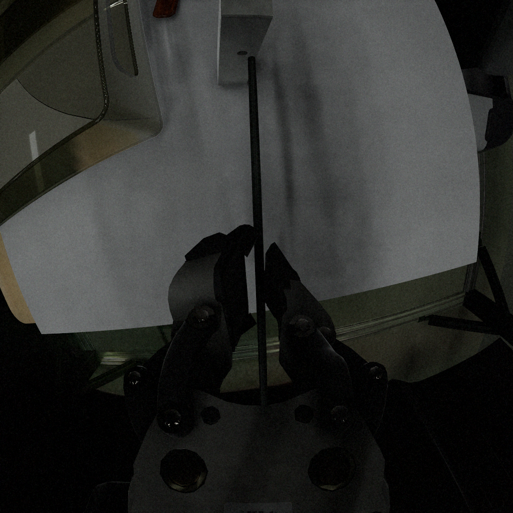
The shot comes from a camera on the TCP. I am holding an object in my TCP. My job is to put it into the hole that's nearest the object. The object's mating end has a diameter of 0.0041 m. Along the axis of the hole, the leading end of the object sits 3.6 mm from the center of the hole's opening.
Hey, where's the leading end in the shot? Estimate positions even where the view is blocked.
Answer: (251, 56)

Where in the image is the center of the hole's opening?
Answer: (242, 53)

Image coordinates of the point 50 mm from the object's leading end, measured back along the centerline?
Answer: (255, 149)

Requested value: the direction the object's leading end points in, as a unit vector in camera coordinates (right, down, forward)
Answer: [-0.04, -0.95, -0.32]

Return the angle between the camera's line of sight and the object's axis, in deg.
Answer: 63.0 degrees

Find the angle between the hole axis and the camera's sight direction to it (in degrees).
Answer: 63.0 degrees

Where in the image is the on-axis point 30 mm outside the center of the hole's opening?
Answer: (244, 104)

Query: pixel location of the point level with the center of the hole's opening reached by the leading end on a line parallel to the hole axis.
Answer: (251, 50)

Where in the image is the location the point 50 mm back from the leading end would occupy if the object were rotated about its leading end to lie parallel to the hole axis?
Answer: (256, 149)

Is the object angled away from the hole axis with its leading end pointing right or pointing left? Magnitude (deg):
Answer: Right, 0.5 degrees

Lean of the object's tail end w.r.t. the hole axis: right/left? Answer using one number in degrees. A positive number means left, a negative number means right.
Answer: 0.5

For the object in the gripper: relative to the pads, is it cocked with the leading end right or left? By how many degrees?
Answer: Left, 0.3 degrees

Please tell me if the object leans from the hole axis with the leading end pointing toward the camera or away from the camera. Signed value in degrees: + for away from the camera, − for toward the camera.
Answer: 0.9
